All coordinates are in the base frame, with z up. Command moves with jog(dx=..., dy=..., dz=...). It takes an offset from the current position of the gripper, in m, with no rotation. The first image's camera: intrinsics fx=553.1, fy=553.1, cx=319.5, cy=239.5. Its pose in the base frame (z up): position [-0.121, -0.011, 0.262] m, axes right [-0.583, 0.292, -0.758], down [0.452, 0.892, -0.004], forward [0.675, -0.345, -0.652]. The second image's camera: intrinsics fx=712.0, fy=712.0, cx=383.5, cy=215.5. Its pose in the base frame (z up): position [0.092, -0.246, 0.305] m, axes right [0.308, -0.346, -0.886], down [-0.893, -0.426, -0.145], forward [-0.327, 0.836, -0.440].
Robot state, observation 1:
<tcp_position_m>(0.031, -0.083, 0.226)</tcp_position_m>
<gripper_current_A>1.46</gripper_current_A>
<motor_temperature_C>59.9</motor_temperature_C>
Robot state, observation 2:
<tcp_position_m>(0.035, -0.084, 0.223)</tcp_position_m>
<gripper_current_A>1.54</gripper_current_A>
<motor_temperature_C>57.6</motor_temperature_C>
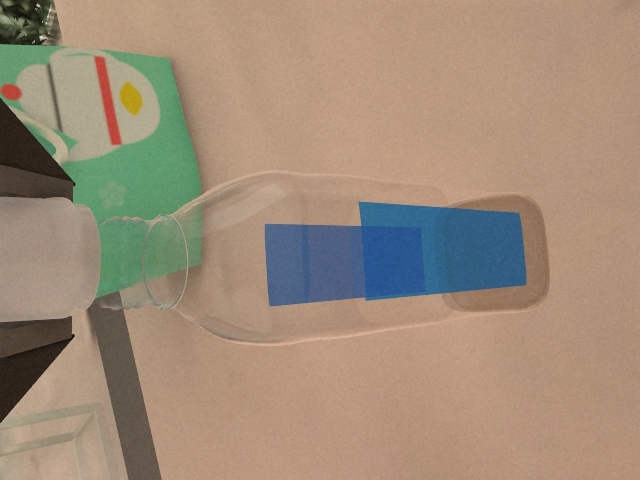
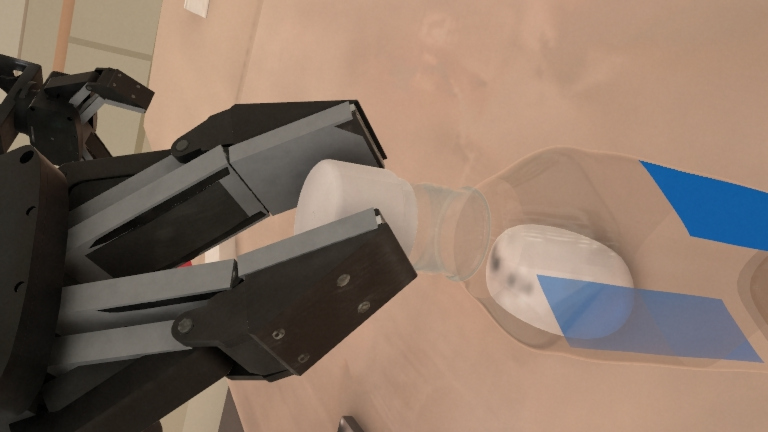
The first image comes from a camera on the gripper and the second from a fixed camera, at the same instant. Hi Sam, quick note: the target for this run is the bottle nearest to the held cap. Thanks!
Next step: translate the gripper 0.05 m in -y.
jog(dx=0.000, dy=-0.050, dz=0.000)

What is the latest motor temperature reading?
57.6 C

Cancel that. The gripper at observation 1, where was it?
(0.031, -0.083, 0.226)
